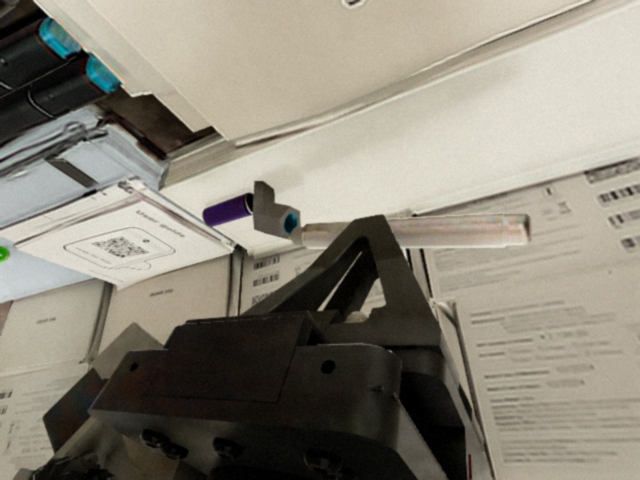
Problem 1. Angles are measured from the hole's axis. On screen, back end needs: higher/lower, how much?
Lower, 12°
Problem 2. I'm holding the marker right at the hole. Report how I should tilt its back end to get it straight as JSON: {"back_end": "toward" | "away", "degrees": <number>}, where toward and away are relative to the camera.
{"back_end": "away", "degrees": 3}
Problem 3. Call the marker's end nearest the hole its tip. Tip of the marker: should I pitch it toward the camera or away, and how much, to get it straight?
Toward, 3°
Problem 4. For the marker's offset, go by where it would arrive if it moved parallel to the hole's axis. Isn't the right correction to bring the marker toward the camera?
No
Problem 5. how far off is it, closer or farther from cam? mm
closer, 2.3 mm
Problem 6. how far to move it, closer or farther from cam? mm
farther, 2.3 mm
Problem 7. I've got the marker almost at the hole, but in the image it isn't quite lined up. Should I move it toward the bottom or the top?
top
